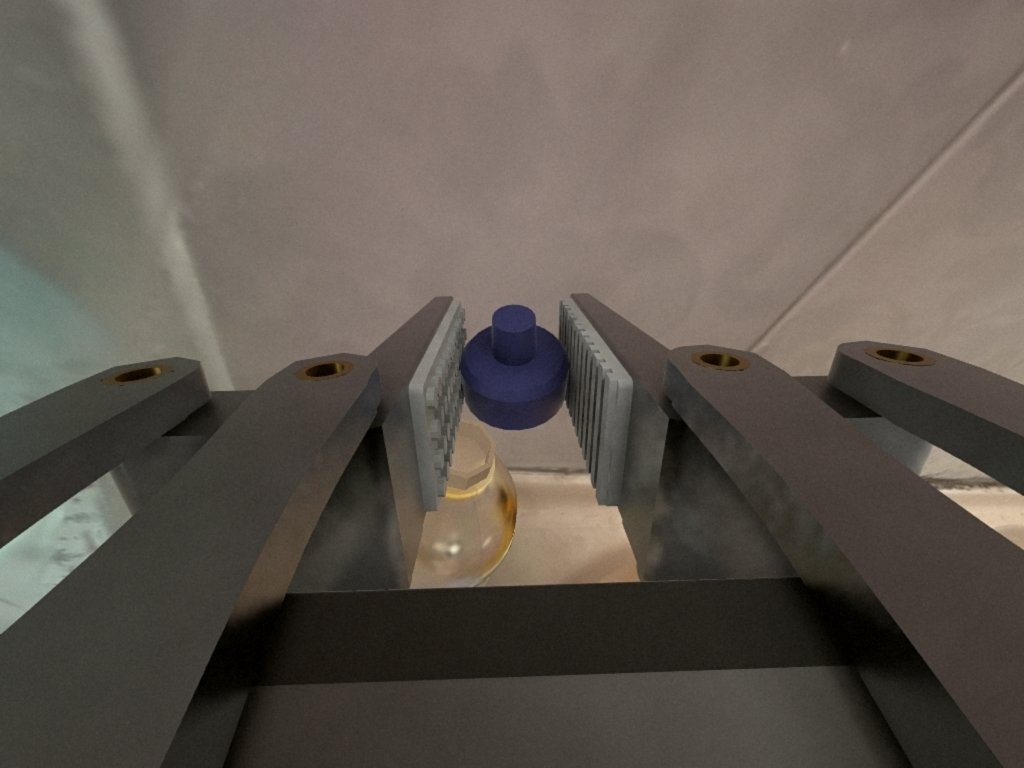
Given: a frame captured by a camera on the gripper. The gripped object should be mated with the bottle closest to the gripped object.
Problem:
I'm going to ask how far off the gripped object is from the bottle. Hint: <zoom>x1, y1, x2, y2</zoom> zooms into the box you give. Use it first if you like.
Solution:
<zoom>340, 270, 610, 540</zoom>
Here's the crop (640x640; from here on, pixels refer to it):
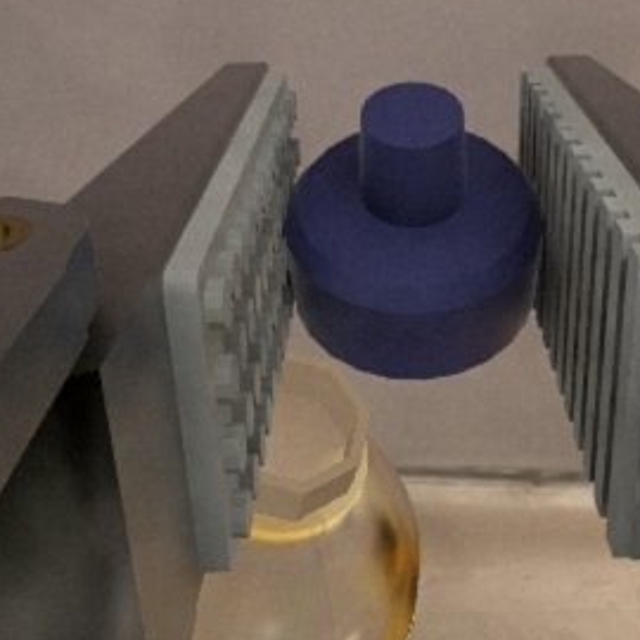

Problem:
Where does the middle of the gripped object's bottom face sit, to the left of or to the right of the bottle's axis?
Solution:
right

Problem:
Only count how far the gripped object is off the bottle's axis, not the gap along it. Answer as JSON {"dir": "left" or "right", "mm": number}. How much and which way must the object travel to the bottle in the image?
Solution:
{"dir": "left", "mm": 7.8}

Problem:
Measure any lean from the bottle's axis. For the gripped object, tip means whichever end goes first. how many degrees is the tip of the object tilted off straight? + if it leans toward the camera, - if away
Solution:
-4°

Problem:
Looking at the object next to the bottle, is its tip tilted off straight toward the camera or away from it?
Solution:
Its tip is tilted off away from the camera.

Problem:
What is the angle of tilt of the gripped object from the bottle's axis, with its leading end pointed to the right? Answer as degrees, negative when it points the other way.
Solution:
15

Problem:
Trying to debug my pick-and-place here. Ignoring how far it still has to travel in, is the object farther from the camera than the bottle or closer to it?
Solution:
Farther

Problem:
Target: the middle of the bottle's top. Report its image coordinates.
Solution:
(290, 416)

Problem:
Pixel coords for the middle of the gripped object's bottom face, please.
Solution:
(414, 280)

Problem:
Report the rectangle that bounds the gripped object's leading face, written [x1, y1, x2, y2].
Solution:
[292, 196, 534, 380]

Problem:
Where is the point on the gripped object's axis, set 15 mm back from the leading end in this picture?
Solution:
(412, 173)

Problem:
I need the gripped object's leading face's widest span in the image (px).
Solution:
242 px

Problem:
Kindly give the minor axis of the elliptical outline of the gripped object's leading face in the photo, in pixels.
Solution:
183 px

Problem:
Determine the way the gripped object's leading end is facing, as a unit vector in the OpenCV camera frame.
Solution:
[0.01, 0.66, 0.75]

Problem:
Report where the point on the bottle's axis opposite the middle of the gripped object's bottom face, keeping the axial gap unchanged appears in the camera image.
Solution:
(328, 292)

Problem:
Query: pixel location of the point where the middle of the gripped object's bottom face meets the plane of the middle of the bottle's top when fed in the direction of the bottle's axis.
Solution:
(365, 402)

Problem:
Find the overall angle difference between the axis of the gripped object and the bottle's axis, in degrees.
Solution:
15°
